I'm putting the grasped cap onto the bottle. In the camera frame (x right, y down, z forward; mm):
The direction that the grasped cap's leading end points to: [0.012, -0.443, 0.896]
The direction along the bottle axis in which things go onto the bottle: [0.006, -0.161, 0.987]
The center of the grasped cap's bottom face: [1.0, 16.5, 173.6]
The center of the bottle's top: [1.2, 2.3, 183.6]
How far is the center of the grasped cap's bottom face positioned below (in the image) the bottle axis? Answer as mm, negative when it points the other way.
+12.3
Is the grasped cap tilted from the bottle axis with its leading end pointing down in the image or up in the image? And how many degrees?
up, 17°
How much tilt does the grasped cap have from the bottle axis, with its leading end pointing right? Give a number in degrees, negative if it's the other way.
0
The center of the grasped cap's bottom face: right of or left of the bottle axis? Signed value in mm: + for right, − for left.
-0.2
